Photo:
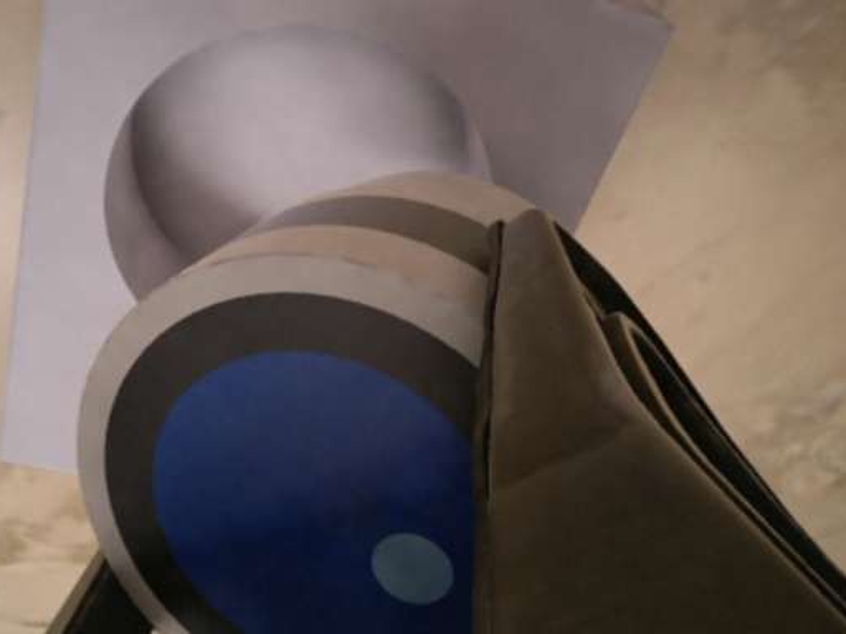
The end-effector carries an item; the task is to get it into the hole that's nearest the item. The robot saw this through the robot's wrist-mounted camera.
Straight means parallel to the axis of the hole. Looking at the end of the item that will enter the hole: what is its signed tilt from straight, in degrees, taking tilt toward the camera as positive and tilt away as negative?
-13°
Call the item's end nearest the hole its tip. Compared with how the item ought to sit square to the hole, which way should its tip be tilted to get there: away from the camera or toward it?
Toward it
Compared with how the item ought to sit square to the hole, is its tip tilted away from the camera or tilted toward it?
Away from the camera
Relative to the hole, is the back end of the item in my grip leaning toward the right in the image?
No
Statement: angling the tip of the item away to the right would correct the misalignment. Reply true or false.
false
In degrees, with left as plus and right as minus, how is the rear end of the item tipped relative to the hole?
+20°
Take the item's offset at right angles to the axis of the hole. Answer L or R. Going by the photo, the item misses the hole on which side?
R
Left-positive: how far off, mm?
-17 mm
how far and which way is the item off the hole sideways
17 mm right
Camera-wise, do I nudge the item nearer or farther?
nearer
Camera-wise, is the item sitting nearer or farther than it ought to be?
farther
